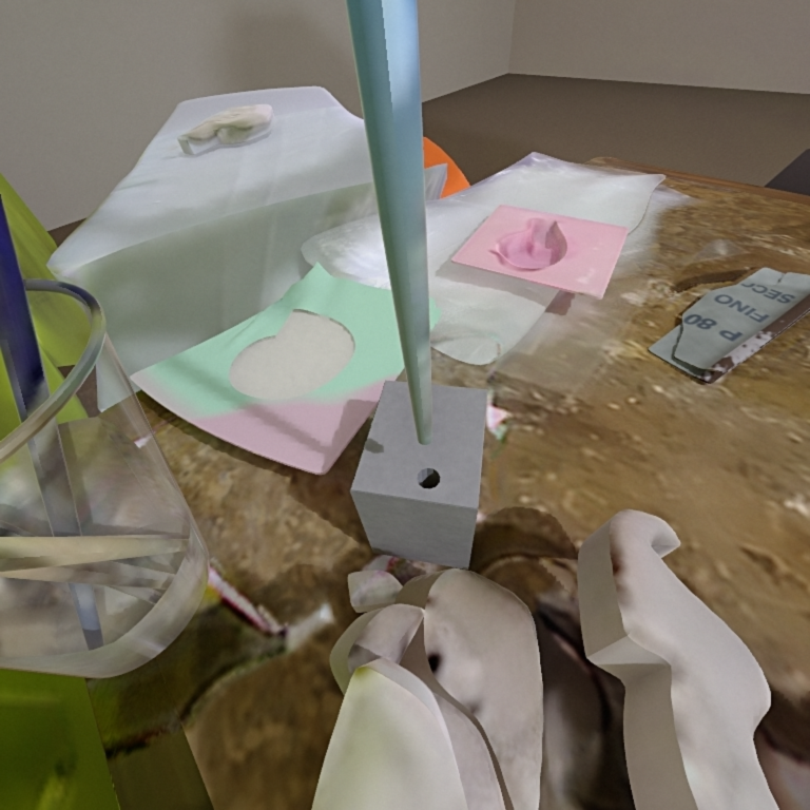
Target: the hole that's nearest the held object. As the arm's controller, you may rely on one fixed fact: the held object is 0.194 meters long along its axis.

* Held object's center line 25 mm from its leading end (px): x=418, y=356
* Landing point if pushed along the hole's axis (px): x=427, y=476
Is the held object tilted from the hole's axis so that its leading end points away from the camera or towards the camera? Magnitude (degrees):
0.6 degrees towards
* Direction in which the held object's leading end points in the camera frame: [0.09, 0.66, 0.75]
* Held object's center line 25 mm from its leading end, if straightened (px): x=420, y=357
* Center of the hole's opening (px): x=428, y=478
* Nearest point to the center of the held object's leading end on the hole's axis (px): x=426, y=440
